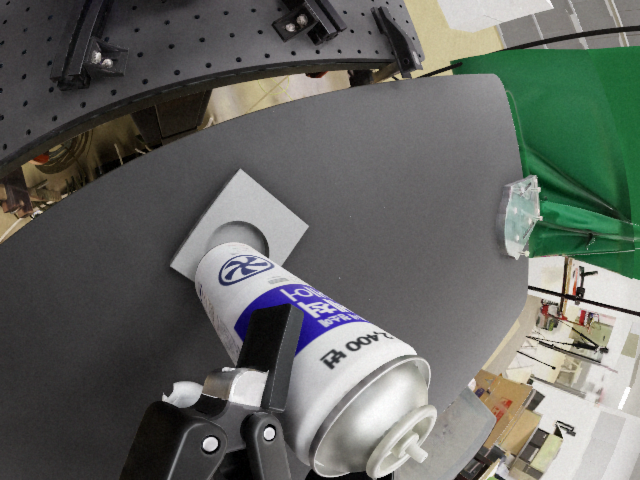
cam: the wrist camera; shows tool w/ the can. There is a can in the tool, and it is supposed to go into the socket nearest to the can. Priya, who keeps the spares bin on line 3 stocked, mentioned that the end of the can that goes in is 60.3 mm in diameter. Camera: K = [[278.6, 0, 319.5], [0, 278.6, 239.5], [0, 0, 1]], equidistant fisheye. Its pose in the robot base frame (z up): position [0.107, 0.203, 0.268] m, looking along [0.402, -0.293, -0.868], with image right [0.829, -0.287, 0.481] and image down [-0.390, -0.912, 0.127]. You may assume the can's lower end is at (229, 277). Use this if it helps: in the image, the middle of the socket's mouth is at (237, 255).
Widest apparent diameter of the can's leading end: 70 px
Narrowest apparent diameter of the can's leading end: 64 px
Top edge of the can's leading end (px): (228, 242)
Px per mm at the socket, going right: 1.1
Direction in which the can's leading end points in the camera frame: [-0.56, -0.21, 0.80]
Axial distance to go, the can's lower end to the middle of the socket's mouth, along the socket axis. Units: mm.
Can't tell exactly at this size: about 5 to 31 mm. A closer look would settle it.
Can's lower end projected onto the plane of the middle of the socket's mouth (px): (224, 270)
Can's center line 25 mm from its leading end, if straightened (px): (236, 285)
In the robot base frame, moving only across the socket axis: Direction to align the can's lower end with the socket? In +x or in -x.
+x
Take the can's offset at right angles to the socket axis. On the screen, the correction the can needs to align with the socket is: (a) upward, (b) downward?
(a) upward
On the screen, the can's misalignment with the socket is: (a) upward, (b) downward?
(b) downward
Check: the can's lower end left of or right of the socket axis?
Left
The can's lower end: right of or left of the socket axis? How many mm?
13 mm left
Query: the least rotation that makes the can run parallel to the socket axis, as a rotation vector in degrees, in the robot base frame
[-7, -4, 0]
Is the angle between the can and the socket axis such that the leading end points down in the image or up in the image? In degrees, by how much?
5° up
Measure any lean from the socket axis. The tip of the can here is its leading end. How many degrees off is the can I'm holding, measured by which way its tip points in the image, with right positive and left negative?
-6°
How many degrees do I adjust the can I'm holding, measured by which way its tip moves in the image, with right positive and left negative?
6°
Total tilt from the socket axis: 8°
